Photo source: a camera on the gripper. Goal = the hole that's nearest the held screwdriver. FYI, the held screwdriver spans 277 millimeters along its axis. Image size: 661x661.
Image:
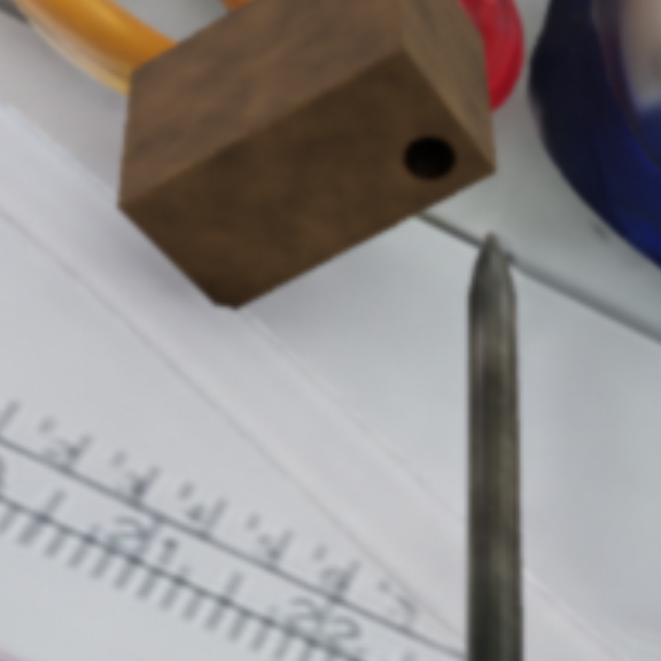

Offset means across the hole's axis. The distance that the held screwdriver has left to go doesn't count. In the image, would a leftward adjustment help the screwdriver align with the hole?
Yes

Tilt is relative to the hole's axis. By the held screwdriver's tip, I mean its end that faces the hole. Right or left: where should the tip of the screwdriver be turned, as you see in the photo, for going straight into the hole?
left

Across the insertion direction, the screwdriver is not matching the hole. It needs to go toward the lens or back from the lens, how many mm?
Back from the lens, 2.7 mm.

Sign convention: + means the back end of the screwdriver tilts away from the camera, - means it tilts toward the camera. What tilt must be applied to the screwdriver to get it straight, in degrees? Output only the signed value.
-2

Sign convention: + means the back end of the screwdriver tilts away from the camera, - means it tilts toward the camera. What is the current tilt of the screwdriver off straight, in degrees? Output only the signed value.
+2

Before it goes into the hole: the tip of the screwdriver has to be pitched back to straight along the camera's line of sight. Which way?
Away from the lens
